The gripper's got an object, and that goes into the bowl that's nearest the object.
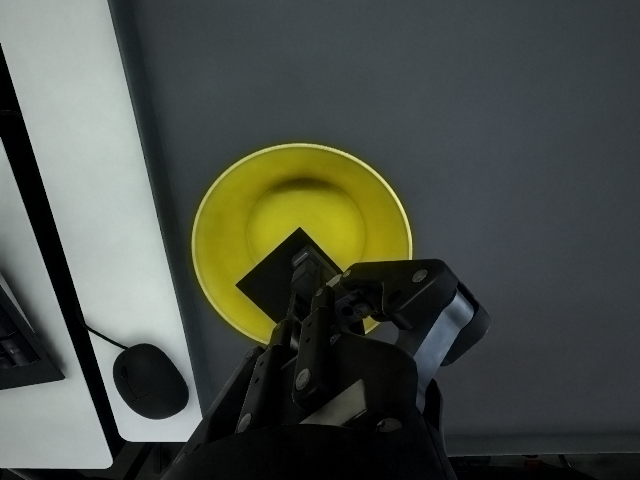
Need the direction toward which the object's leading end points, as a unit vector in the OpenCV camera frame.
[0.02, -0.28, 0.96]
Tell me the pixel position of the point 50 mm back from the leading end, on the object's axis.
(285, 317)
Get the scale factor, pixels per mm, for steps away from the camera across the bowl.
1.2
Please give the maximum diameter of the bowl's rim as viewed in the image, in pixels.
215 px
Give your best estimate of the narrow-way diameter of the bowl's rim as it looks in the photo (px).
199 px
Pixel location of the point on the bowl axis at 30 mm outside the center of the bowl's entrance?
(298, 274)
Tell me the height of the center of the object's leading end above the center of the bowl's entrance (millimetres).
9.1 mm
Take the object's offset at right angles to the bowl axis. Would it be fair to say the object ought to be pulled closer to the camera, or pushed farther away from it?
pulled
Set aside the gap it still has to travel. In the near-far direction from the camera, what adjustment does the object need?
Move it nearer the camera.
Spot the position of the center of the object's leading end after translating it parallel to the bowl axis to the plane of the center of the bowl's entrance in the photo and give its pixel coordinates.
(295, 278)
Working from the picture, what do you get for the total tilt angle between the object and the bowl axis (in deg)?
0.6°
